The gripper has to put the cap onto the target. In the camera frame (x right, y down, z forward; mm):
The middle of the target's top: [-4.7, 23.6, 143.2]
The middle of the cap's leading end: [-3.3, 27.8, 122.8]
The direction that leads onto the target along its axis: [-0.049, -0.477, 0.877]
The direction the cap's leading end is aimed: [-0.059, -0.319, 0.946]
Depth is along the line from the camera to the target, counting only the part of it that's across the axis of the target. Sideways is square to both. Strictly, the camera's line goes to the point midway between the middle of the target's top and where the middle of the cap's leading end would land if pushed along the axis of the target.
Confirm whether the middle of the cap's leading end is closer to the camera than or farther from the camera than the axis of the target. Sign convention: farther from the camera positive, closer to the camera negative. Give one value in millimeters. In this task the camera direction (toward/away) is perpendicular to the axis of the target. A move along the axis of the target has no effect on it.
-6.0

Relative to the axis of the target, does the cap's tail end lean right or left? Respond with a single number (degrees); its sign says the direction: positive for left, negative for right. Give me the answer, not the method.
-1

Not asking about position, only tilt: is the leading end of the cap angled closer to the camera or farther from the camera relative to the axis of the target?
farther
